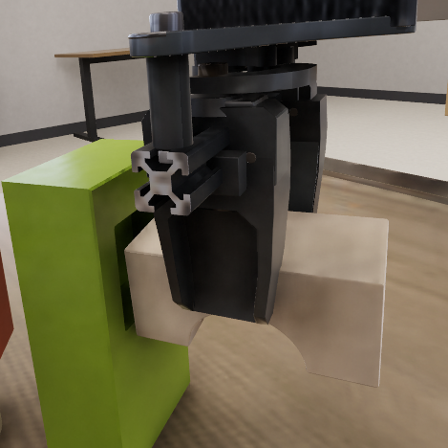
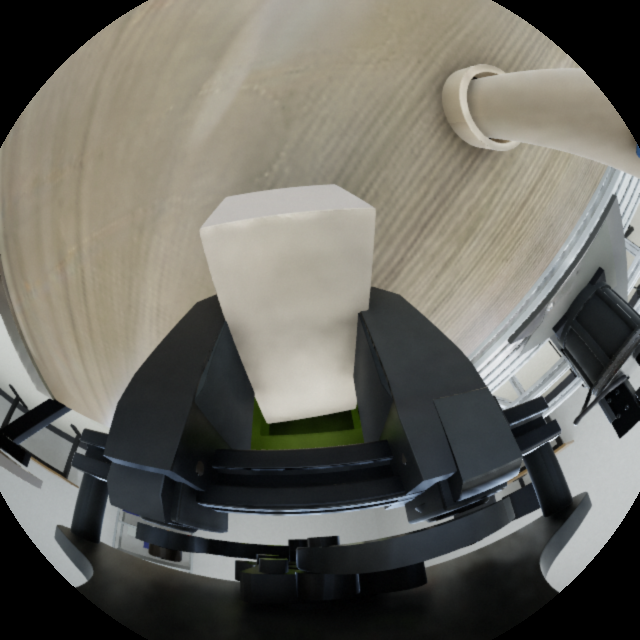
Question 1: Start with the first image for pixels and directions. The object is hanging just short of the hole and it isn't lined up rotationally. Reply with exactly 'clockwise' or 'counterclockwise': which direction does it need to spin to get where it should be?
clockwise

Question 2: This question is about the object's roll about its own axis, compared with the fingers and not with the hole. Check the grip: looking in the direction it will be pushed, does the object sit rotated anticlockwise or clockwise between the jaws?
It sits rotated anticlockwise between the jaws.

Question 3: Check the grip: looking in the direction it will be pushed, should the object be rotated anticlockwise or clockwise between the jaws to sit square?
It should be rotated clockwise between the jaws.

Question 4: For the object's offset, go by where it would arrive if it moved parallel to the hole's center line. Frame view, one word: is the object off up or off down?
down

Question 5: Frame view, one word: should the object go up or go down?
up

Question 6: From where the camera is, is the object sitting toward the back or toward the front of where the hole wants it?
back
